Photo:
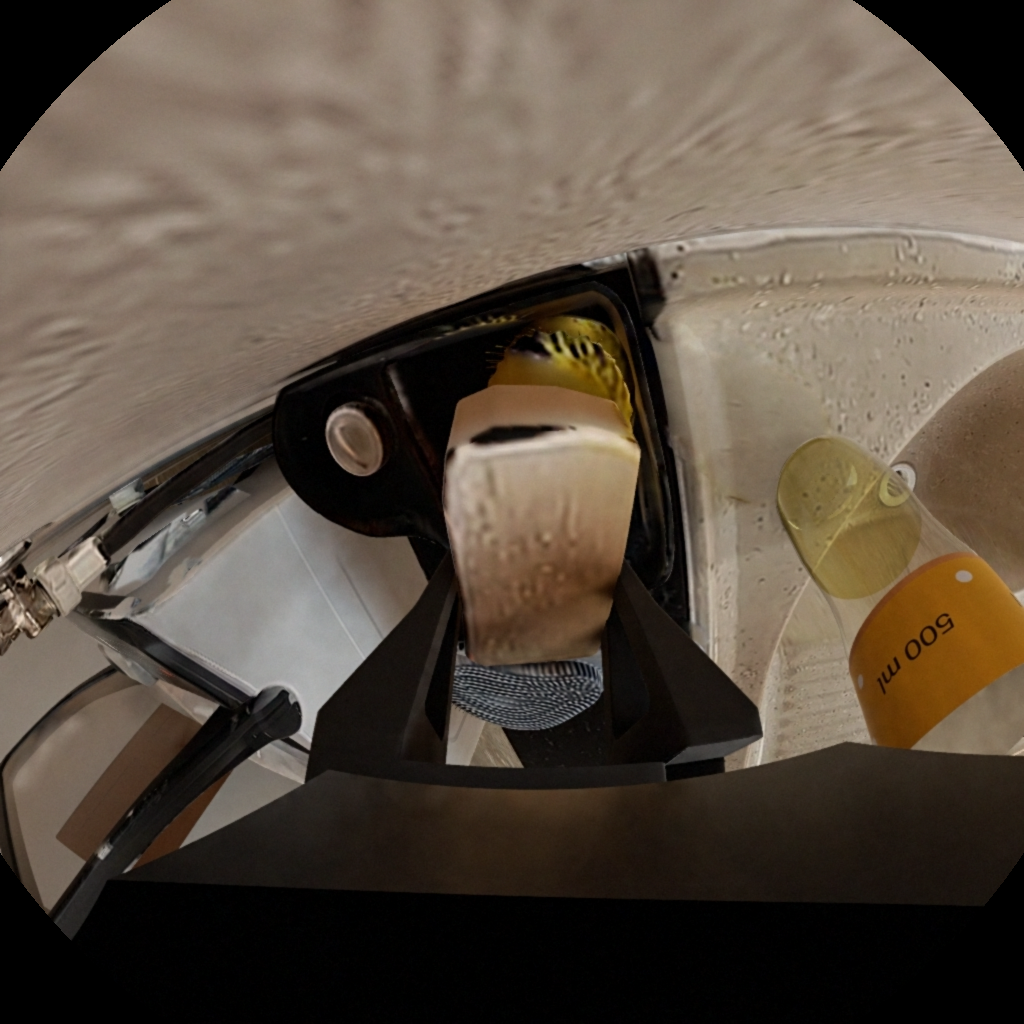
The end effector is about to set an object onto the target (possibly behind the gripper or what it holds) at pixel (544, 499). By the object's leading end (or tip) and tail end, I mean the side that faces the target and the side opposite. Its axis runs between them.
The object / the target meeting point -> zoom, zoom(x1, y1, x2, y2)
zoom(250, 240, 780, 770)
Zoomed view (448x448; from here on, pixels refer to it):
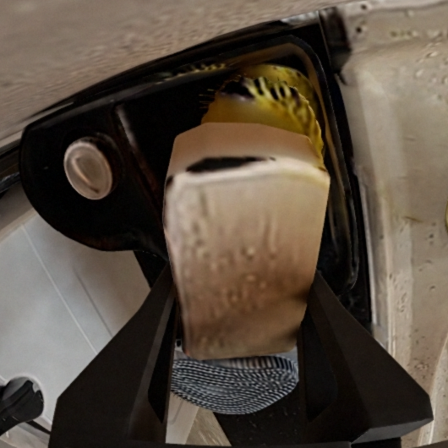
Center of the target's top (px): (248, 219)
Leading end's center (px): (238, 231)
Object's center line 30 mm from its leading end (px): (240, 289)
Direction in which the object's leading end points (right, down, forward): [0.02, -0.62, 0.78]
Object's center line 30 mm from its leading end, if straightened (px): (218, 277)
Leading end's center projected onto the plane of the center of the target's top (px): (248, 208)

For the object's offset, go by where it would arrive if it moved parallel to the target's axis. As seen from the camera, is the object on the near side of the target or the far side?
near

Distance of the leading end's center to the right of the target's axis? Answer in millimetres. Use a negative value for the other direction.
-2.0

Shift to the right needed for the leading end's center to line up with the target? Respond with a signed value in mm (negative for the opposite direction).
2.0

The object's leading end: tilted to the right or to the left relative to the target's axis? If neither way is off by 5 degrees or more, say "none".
Left

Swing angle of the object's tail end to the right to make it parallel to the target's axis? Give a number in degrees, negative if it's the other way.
-15.7

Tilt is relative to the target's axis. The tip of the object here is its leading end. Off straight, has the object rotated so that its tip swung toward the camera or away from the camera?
Toward the camera

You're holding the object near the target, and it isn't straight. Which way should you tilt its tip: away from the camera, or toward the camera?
away
